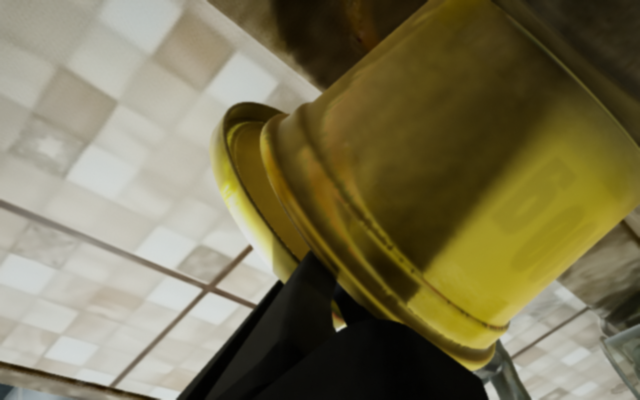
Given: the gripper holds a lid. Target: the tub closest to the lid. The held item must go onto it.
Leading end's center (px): (346, 209)
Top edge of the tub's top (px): (277, 120)
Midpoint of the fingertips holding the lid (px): (316, 272)
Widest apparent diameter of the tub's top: 324 px
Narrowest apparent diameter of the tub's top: 102 px
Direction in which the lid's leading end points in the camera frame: [0.68, -0.64, -0.35]
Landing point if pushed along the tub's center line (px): (357, 199)
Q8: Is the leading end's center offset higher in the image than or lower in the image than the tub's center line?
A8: Higher
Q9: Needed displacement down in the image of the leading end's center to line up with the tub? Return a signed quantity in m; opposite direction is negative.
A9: 0.0144
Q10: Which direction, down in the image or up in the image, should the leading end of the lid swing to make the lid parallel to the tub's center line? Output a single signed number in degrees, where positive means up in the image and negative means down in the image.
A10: 1
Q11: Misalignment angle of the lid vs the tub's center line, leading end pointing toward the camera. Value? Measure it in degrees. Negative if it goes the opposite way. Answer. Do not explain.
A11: 0
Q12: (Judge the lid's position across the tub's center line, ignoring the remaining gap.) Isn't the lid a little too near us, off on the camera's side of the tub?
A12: No
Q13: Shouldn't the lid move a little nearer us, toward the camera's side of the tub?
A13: Yes
